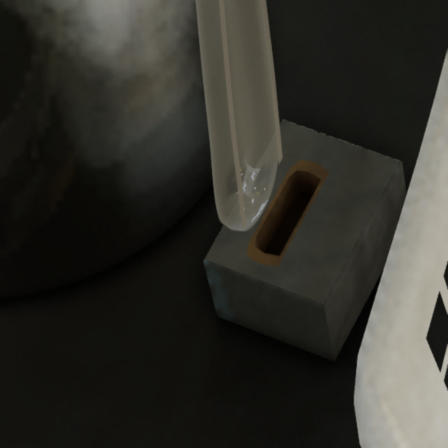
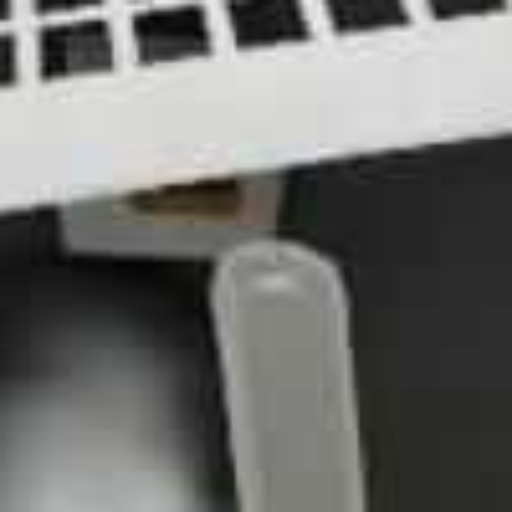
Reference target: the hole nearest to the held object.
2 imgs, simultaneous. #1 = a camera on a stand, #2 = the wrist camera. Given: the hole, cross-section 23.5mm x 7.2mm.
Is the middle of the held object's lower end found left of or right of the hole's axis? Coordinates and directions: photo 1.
Left

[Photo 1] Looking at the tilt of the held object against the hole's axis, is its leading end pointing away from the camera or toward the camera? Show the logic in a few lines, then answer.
If it were straight, the held object would be seen about 31° from end-on
It's seen about 35° from end-on
Its back end leans 35 - 31 = 4° away from the camera, so its leading end points toward the camera
Answer: Toward

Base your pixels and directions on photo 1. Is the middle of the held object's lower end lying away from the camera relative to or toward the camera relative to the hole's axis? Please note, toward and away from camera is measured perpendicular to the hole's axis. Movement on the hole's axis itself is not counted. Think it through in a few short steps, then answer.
Photo 1: leading end at (252, 212), hole at (286, 212)
Photo 2: leading end at (271, 251), hole at (185, 197)
Let g be the gap along the axis, d the offset away from photo 1's camera, and s the offset to the right in photo 1
s ≈ -7.6 mm
In photo 1 it looks 1.4 mm out along the axis: 0.52 g + 0.86 d + 0.01 s = 1.4
In photo 2 it looks 13.2 mm across the axis (right is positive): -0.97 d - 0.26 s = 13.2
Solving: g = 22.0 mm, d = -11.6 mm
Answer: Toward

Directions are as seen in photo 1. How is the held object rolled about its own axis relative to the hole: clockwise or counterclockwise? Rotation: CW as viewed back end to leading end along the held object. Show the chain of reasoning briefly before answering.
Across its leading end, its midline runs from (241, 209) to (262, 216)
Matched to the hole, that would run from (242, 208) to (262, 216)
So it's rolled about 2° counterclockwise
Answer: Counterclockwise

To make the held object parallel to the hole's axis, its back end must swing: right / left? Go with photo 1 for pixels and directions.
Left

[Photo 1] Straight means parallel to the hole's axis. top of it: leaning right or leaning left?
right

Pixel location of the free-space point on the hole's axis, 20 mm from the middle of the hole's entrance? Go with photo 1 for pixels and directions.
(277, 166)

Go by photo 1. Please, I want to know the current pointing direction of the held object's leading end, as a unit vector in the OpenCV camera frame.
[0.11, 0.56, 0.82]

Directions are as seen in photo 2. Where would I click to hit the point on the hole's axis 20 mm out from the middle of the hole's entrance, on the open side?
(197, 246)

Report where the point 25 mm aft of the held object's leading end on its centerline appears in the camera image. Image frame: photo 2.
(280, 316)

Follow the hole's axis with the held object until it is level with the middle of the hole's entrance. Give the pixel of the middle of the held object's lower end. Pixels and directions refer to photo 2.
(255, 197)

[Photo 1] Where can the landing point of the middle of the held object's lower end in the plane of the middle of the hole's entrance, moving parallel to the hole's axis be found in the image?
(263, 261)
